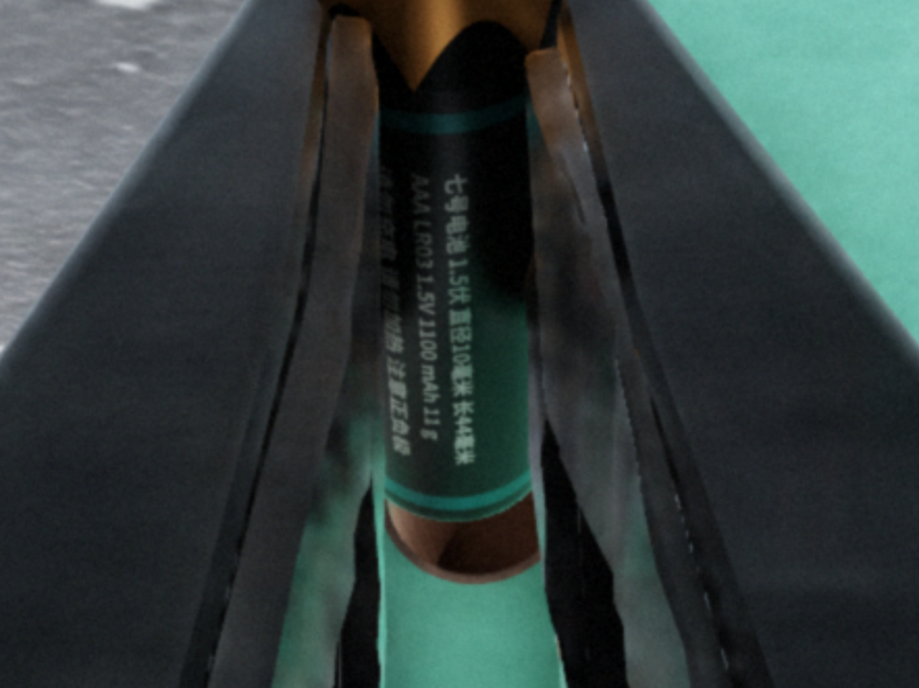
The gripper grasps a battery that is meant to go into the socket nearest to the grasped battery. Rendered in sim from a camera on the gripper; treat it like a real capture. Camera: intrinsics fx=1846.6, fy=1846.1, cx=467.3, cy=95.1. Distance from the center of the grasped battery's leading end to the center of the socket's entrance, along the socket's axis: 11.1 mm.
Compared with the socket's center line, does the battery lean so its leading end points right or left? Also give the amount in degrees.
Left, 11 degrees
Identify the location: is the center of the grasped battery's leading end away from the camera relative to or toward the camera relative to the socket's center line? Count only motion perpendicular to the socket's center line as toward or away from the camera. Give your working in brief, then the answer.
Leading end at [455, 447], socket at [477, 483]
Gap along the axis ≈ 11.1 mm
Pushed straight in, it lands at [481, 515]
Its miss has a component of 31.2 px toward the camera
Scale that way ≈ 16.41 px/mm
Offset = 31.2 / 16.41 = 1.9 mm
So: Toward
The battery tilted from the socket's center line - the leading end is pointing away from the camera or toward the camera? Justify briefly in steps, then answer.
If it were straight, the battery would be seen about 22° from end-on
It's seen about 35° from end-on
Its tail end leans 35 - 22 = 13° away from the camera, so its leading end points toward the camera
So: Toward
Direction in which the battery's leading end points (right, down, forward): [0.02, 0.72, 0.69]
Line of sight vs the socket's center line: 21 degrees
